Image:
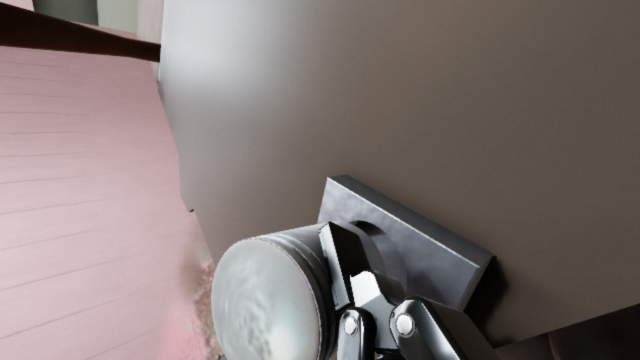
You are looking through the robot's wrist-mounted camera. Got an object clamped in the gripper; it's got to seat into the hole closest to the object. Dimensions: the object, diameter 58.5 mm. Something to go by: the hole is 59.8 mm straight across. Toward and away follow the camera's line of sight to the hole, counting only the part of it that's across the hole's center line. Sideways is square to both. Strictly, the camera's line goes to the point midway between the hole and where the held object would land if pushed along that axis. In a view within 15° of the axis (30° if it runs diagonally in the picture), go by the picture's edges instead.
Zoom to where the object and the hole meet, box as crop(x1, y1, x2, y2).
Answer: crop(200, 60, 500, 360)
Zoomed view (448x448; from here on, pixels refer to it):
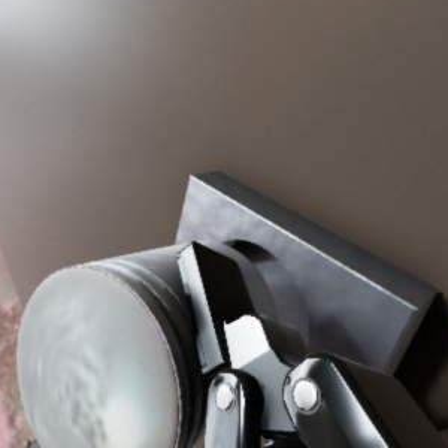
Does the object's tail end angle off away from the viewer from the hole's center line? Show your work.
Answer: If it were straight, the object would be seen about 50° from end-on
It's seen about 32° from end-on
Its tail end leans 50 - 32 = 18° toward the viewer, so its leading end points away from the viewer
Answer: no
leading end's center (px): (208, 312)
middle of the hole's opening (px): (246, 306)
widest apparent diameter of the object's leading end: 153 px
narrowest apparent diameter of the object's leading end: 123 px
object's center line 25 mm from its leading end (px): (174, 331)
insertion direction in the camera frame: [0.74, -0.11, 0.67]
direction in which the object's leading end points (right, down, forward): [0.54, 0.03, 0.84]
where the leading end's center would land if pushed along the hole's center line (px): (242, 296)
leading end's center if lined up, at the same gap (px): (212, 324)
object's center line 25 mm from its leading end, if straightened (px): (160, 336)
